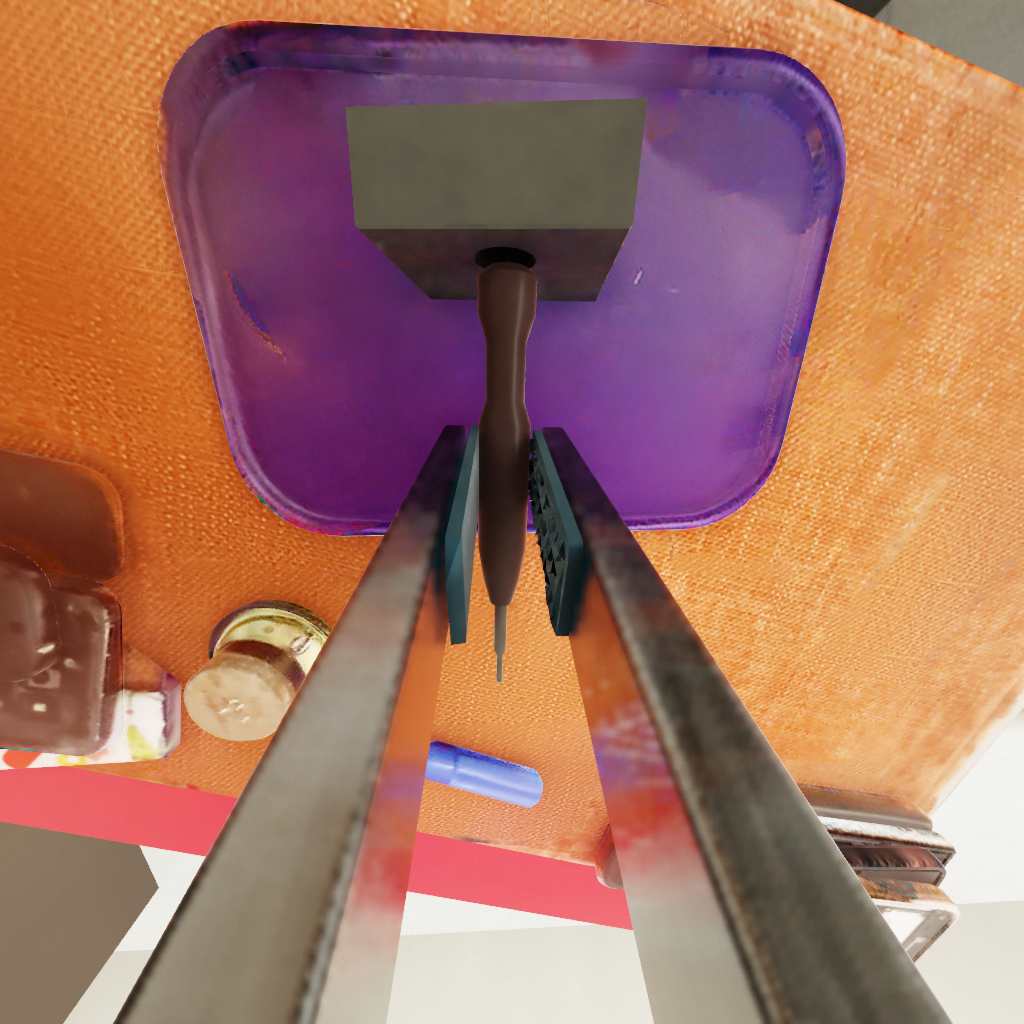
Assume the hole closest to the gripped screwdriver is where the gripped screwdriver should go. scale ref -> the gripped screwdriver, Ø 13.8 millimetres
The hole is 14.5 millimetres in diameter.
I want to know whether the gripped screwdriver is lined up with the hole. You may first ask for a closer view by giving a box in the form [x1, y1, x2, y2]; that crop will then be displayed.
[310, 110, 660, 460]
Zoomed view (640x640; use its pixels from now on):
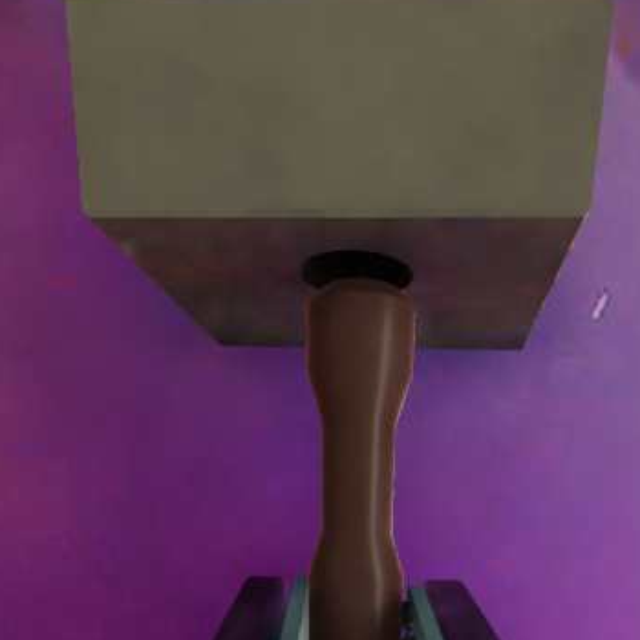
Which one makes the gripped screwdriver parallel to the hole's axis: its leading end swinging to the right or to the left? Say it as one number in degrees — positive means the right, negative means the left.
1
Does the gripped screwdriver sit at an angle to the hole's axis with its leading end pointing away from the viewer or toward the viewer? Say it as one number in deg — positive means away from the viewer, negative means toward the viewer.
0
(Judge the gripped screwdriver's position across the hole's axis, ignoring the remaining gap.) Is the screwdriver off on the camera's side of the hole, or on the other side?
the camera's side
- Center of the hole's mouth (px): [356, 275]
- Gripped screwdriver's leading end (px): [361, 293]
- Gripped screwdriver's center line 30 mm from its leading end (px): [356, 540]
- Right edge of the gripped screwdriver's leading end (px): [412, 295]
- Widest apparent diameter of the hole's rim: 115 px
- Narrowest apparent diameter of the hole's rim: 47 px
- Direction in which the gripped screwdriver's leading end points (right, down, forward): [0.03, -0.96, -0.29]
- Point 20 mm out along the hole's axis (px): [352, 445]
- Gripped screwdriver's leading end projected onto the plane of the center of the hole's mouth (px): [362, 270]
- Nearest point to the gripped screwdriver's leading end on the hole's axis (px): [356, 298]
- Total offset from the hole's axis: 1.9 mm
